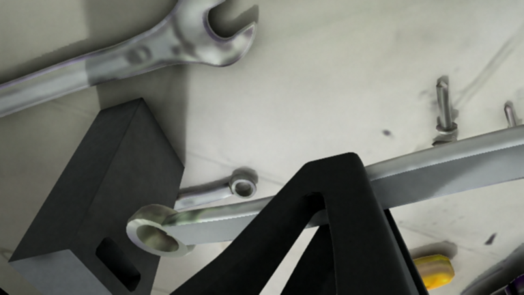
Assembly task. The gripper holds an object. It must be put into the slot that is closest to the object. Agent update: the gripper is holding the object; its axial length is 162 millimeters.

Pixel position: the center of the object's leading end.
(138, 236)
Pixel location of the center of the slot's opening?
(120, 264)
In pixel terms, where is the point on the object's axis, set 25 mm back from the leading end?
(193, 223)
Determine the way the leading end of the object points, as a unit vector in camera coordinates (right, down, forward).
[-0.83, 0.25, 0.49]
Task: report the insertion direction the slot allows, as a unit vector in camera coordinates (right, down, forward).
[-0.94, 0.24, 0.23]
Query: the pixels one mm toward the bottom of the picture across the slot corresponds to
3.0
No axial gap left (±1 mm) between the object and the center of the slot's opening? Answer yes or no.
No
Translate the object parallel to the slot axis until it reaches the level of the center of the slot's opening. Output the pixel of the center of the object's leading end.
(120, 240)
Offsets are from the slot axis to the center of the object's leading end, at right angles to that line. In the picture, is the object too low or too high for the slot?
It's too high in the picture.
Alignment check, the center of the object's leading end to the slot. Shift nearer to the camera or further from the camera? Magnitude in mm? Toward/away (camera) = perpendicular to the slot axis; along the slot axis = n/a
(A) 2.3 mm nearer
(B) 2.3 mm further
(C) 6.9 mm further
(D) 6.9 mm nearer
A
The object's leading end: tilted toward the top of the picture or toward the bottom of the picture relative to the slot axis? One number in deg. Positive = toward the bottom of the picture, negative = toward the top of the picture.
0
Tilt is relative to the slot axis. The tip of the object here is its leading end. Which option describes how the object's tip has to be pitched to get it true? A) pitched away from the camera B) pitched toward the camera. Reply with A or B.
B
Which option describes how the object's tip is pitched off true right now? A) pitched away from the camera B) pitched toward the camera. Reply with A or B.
A
